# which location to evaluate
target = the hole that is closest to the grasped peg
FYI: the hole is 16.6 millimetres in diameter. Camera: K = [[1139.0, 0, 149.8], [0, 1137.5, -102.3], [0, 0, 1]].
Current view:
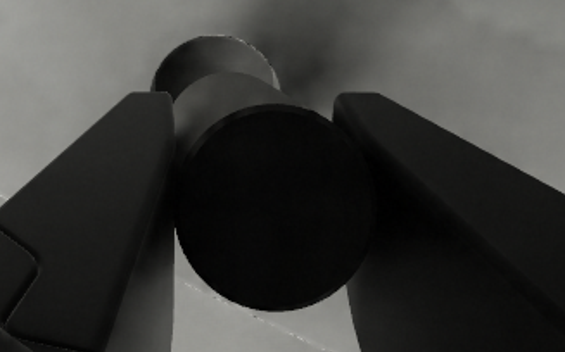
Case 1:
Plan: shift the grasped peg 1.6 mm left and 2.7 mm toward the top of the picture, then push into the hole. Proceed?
Not yet. Swing the grasped peg's rear end 3 degrees left and 6 degrees toward the bottom of the picture, pivoting on its leading end. Then make that move, and push it straight in.
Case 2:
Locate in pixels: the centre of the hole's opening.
(215, 100)
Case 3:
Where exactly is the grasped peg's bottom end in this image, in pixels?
(229, 138)
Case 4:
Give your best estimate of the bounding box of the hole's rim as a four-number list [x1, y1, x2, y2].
[150, 35, 279, 164]
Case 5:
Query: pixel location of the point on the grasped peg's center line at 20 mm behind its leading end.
(243, 159)
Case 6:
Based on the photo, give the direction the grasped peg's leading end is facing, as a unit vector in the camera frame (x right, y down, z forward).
[0.00, 0.10, 1.00]
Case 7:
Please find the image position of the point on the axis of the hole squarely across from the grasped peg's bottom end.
(216, 115)
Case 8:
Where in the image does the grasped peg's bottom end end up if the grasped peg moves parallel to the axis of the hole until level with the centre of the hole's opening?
(227, 120)
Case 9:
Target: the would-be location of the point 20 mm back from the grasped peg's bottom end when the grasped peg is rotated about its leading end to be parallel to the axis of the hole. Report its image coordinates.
(234, 180)
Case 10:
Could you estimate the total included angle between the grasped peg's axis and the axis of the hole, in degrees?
7
